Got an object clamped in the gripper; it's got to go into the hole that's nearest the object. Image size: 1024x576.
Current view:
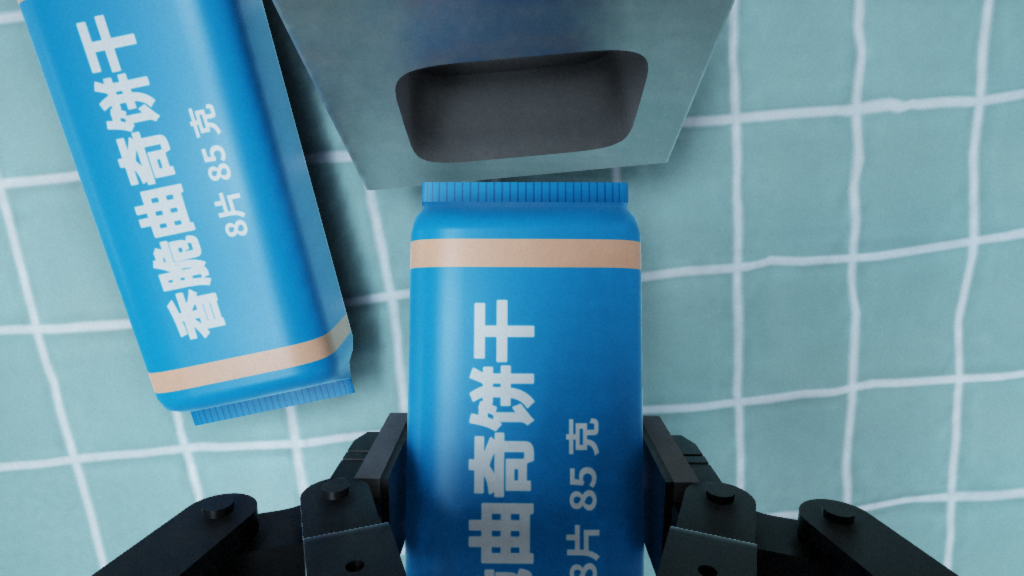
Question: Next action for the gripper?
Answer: Swing the object's tail end 7° right and 15° to the near side, pivoting on its leading end. Move the object 1.2 mm right and 15.9 mm to the near side. Then guide it straight in.
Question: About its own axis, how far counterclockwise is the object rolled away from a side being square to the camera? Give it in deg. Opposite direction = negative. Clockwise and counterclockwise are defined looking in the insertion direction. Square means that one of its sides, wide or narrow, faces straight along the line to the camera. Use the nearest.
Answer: -1
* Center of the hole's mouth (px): [522, 113]
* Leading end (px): [525, 182]
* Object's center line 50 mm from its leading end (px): [524, 386]
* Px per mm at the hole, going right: 4.4
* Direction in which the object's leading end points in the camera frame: [0.01, -1.00, 0.07]
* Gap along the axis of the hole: 8.9 mm
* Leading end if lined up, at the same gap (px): [526, 147]
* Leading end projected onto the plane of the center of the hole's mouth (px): [521, 151]
